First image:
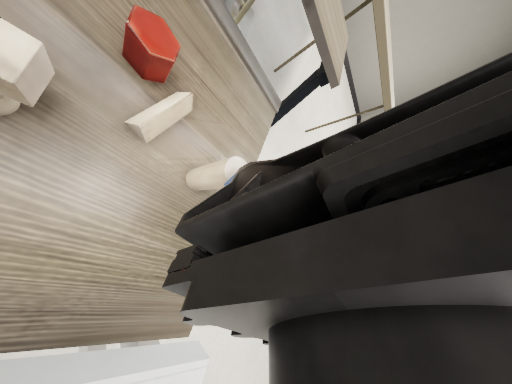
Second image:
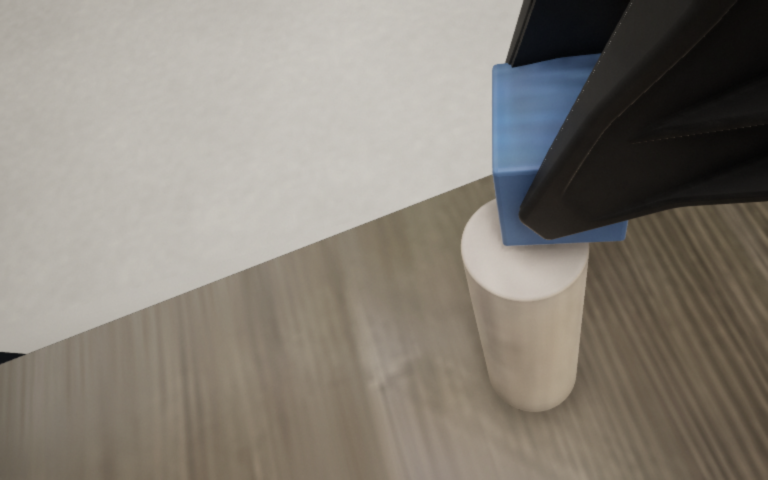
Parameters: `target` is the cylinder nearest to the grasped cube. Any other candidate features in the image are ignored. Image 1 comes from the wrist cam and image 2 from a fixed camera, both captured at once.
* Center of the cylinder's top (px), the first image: (238, 171)
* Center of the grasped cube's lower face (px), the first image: (241, 188)
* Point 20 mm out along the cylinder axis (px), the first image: (253, 168)
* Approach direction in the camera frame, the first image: [-0.71, 0.03, 0.70]
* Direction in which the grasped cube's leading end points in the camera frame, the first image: [-0.72, 0.03, 0.69]
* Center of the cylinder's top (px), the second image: (523, 242)
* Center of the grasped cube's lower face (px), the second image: (559, 190)
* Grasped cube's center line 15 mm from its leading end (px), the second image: (559, 152)
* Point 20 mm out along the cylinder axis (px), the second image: (520, 195)
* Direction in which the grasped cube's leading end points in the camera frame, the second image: [0.22, 0.50, 0.83]
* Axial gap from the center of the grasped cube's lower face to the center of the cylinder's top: 2.6 mm
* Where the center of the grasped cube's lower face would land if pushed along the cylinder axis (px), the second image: (559, 196)
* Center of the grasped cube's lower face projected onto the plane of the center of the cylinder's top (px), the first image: (239, 188)
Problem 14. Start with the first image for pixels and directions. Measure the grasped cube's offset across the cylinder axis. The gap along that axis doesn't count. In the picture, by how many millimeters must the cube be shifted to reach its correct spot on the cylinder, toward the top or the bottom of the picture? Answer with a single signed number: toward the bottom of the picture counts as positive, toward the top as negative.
-15.2 mm
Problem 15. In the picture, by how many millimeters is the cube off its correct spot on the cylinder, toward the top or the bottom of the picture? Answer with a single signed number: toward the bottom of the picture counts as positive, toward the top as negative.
+15.2 mm
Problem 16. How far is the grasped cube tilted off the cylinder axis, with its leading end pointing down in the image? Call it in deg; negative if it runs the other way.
0.1
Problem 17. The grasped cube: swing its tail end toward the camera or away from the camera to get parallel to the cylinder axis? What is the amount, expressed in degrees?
0.9 deg toward
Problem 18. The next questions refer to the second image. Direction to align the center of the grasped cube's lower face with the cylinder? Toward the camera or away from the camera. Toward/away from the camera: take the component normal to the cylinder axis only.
Toward
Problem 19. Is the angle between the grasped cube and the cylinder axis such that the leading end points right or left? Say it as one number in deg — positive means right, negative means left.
0.9
